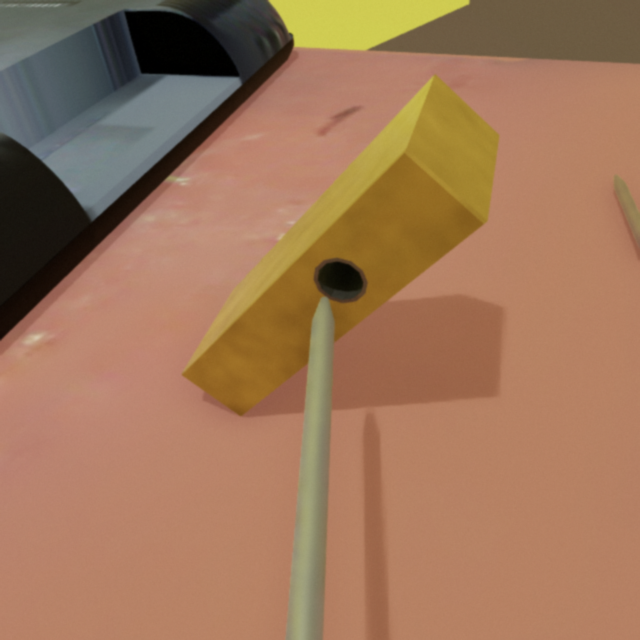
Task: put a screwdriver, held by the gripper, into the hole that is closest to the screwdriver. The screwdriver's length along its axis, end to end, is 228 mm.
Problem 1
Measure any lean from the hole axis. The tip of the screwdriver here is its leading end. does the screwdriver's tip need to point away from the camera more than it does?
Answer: no
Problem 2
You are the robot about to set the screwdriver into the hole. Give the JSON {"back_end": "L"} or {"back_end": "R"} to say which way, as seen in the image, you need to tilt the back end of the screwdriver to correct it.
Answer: {"back_end": "L"}
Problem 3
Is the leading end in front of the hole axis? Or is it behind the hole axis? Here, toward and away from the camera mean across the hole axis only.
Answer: behind
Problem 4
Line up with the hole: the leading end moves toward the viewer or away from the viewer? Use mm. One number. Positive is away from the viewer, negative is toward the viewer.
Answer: -1.1
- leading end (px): (324, 299)
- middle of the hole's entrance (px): (340, 281)
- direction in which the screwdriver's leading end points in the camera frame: [0.04, -0.61, 0.79]
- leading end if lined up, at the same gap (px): (332, 298)
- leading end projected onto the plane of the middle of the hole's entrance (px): (332, 282)
